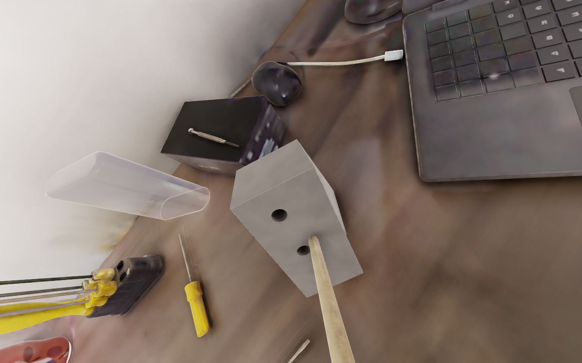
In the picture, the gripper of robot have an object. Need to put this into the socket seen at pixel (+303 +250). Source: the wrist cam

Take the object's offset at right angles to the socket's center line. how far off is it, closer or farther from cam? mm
closer, 9 mm
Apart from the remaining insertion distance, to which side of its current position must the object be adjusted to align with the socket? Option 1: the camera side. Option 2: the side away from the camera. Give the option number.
2
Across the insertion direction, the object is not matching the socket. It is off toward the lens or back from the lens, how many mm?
Toward the lens, 9 mm.
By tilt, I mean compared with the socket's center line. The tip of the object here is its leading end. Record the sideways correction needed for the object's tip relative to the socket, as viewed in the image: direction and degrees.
Left, 4°
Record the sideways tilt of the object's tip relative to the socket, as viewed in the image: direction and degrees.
Right, 4°
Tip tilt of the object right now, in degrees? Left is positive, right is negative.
-4°
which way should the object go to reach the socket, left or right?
left
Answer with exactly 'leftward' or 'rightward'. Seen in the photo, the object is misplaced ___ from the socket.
rightward
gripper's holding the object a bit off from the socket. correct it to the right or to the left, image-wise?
to the left
